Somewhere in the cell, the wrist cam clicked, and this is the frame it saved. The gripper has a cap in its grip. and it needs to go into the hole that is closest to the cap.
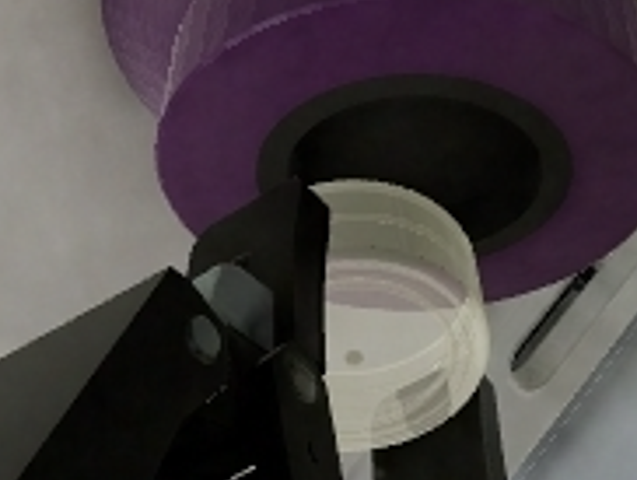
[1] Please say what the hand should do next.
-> Swing the cap's tail end 3.7 deg to the left and 16.6 deg further from the camera, pivoting on its leading end. Move the cap 11.5 mm to the right. Then guide it straight in.
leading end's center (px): (349, 283)
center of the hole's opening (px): (414, 180)
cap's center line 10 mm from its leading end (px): (351, 324)
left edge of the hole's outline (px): (285, 180)
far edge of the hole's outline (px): (411, 252)
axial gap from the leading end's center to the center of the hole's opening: 22.7 mm
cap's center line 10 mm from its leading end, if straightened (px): (348, 335)
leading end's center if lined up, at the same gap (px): (416, 286)
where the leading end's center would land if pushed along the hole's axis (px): (352, 177)
